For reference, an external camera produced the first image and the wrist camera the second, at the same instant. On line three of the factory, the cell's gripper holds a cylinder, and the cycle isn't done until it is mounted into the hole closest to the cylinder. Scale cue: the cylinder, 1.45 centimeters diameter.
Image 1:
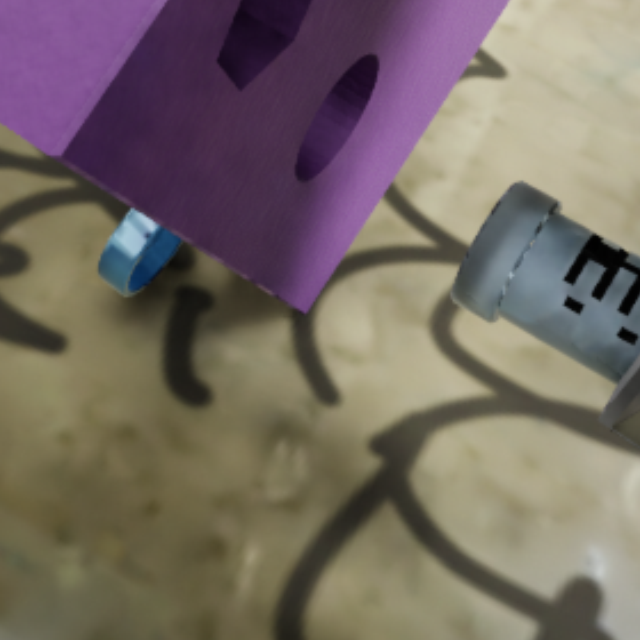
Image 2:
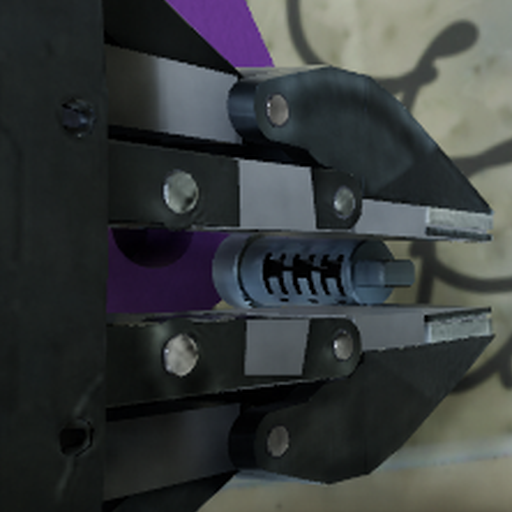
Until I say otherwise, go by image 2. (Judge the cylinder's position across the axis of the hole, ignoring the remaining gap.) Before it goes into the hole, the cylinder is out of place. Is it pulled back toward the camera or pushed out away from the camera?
Pulled back
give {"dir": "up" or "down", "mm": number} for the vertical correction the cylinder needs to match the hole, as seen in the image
{"dir": "up", "mm": 8.4}
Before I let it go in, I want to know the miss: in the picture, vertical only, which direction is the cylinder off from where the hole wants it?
Down
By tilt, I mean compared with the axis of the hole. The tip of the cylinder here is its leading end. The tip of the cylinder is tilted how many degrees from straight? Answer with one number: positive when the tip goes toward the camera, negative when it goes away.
-2°
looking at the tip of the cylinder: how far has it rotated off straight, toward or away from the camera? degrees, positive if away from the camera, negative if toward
+2°
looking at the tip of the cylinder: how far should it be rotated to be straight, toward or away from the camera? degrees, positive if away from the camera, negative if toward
-2°
